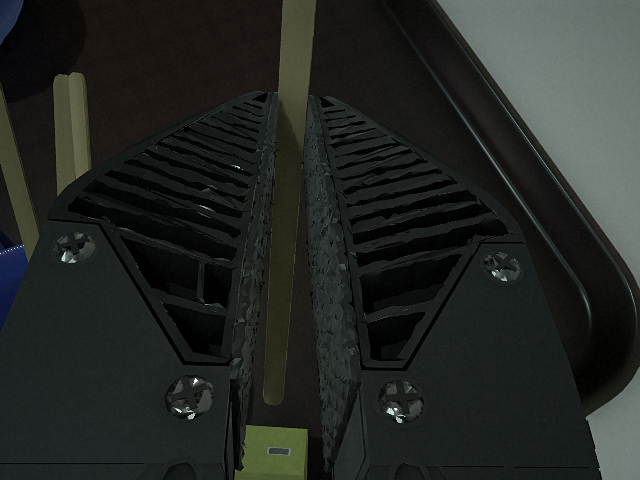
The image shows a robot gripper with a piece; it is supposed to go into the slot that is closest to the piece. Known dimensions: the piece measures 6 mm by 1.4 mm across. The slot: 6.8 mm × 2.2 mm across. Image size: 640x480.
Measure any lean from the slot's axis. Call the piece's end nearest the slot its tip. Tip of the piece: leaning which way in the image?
Left

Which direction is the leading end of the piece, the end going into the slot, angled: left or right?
left

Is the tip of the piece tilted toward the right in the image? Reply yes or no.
no

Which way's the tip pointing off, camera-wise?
Toward the camera.

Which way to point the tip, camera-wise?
Away from the camera.

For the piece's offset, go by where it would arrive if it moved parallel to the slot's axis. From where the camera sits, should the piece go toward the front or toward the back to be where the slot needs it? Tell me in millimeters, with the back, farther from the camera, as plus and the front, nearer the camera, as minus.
+1.4 mm

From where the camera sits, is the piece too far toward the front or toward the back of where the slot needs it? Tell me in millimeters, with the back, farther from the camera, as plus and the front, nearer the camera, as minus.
-1.4 mm

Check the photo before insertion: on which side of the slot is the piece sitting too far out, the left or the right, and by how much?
The left, 1.1 mm

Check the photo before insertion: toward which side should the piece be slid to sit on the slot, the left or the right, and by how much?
The right, 1.1 mm

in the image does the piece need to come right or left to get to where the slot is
right
